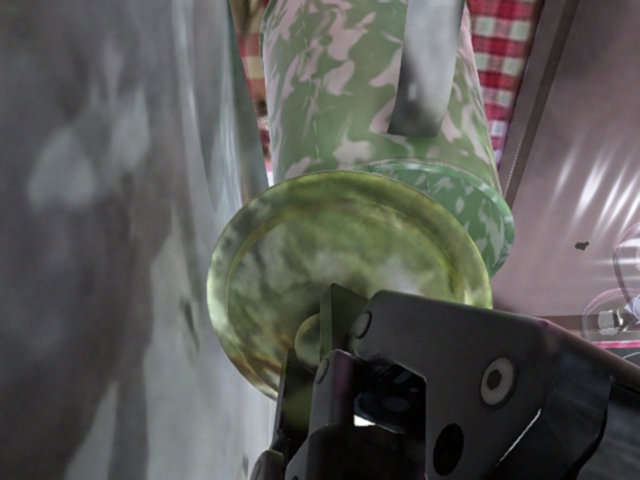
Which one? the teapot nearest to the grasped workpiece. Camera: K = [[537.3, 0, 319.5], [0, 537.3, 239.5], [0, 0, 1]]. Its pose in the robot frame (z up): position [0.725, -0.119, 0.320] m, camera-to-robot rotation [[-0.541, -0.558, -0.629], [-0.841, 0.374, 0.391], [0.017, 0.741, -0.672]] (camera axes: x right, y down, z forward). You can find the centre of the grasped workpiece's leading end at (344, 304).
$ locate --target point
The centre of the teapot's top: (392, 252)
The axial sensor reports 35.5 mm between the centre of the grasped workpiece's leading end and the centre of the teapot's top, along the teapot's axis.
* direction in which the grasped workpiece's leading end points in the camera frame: [0.16, -0.32, 0.93]
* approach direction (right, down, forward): [-0.02, -0.74, 0.67]
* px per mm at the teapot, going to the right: 2.4
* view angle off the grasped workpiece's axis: 27 degrees
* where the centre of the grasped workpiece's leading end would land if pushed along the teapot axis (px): (340, 230)
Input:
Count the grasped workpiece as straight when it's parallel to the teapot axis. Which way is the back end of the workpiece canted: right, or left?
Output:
It's canted left.
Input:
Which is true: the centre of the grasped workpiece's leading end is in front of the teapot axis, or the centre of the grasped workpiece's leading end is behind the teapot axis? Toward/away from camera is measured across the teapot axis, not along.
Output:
in front
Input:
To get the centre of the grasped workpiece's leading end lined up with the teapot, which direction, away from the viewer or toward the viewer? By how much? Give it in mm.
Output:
away, 16.5 mm
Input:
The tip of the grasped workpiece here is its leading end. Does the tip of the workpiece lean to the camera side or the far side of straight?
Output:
It leans to the far side, by 30°.
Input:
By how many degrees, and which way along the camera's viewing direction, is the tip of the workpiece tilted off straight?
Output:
30° away from the camera
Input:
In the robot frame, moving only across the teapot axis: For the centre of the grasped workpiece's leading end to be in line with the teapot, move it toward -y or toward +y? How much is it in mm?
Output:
-y, 11.1 mm
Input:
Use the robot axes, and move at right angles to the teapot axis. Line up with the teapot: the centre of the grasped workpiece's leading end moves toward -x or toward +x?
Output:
-x
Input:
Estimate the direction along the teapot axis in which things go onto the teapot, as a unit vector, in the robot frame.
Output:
[0.00, 0.00, -1.00]
